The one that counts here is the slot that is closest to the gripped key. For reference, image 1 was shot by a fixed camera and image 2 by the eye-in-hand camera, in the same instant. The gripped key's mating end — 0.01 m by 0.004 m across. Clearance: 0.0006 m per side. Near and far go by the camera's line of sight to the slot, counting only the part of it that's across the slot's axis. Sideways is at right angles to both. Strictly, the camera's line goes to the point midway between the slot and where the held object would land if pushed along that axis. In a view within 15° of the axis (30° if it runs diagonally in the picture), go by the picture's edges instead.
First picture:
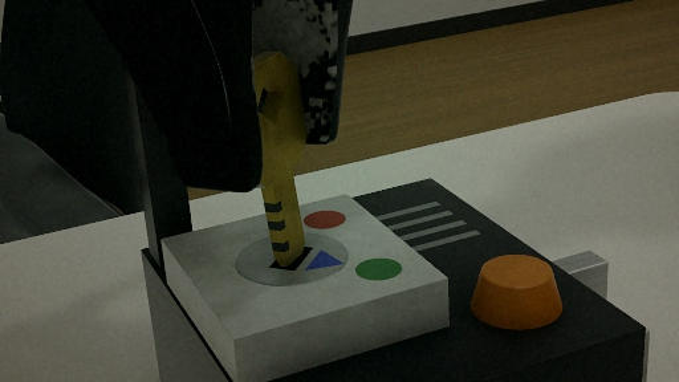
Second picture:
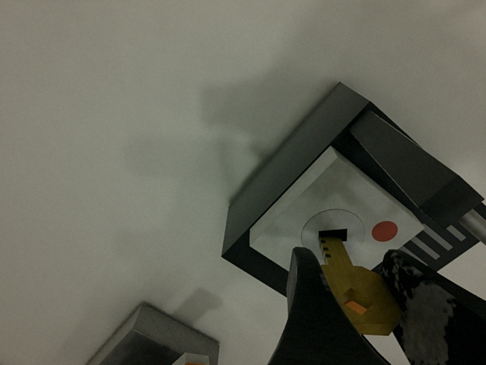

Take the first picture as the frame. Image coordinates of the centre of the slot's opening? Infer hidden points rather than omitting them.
(291, 257)

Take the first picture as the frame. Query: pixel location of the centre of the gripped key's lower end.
(291, 260)

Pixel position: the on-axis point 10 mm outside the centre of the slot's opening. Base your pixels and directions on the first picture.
(288, 223)

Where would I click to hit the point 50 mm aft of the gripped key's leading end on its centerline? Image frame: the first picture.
(258, 76)

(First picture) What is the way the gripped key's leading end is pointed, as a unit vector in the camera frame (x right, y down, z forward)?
[0.15, 0.91, 0.38]

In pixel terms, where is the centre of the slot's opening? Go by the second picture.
(332, 236)

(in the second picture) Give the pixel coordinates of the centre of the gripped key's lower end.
(328, 238)

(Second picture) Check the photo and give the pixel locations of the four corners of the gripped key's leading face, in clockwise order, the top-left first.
(319, 235), (338, 236), (337, 241), (318, 240)

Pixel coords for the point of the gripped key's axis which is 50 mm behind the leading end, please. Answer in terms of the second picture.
(360, 319)

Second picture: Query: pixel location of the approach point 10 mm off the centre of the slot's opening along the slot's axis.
(337, 249)

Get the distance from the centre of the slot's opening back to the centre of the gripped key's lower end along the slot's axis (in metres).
0.000 m

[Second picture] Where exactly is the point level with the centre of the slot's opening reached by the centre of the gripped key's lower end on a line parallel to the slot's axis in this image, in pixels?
(328, 237)

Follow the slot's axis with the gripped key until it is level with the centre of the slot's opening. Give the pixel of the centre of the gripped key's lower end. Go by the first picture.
(291, 261)

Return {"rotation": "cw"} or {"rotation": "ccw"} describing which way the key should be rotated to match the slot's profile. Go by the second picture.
{"rotation": "ccw"}

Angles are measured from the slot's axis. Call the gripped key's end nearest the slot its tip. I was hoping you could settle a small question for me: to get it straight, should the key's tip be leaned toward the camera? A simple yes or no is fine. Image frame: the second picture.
Yes

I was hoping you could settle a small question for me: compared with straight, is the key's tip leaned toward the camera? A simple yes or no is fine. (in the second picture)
No
